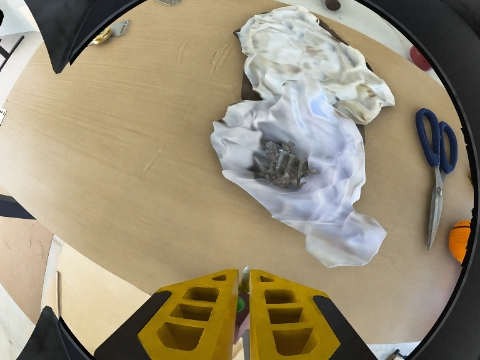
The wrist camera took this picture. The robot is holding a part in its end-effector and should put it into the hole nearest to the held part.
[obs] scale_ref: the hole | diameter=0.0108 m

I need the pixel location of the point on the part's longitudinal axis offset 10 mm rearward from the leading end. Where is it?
(246, 274)
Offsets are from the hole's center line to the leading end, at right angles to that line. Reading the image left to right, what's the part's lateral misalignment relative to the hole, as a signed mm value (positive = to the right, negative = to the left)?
+3.8 mm
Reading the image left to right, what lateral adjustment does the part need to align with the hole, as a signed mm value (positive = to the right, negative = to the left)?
-3.8 mm
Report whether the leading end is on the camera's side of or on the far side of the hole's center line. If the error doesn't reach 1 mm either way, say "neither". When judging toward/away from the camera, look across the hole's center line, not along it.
camera's side
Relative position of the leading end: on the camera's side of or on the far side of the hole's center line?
camera's side
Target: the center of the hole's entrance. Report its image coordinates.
(233, 303)
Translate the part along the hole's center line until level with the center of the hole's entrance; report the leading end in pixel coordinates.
(239, 309)
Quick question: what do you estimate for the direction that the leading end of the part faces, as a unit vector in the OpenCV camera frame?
[-0.11, 0.94, 0.32]
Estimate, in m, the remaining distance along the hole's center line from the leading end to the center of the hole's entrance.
0.0160 m
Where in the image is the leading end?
(243, 289)
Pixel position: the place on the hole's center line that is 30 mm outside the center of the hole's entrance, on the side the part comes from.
(240, 262)
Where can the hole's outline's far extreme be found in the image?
(234, 296)
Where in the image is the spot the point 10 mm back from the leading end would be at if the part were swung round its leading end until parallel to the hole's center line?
(246, 274)
